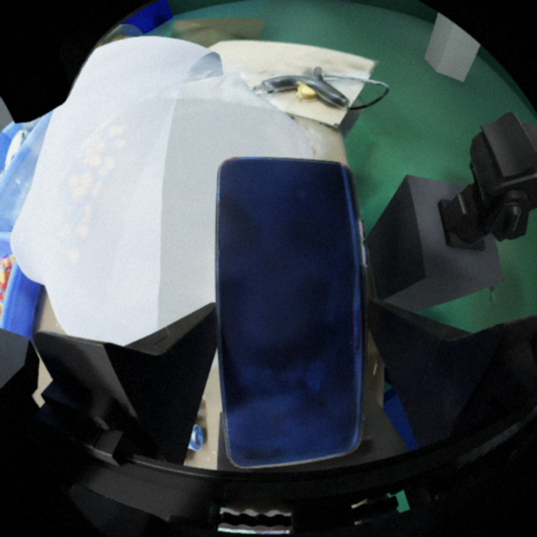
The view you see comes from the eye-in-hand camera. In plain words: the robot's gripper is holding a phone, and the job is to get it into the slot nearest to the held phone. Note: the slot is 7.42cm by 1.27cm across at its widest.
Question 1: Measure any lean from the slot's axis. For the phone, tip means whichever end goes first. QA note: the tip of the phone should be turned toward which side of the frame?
Right
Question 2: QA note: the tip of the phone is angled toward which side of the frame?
Left
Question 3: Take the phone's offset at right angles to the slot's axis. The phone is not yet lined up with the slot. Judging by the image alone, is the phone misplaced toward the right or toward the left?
Toward the left
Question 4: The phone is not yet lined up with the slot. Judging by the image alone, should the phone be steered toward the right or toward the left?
Toward the right
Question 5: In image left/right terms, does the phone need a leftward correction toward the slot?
No
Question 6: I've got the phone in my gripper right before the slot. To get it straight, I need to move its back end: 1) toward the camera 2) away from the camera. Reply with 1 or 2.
1
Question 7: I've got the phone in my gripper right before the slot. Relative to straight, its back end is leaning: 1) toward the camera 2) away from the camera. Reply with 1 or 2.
2
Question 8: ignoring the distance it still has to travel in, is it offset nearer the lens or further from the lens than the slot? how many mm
nearer the lens, 2.2 mm
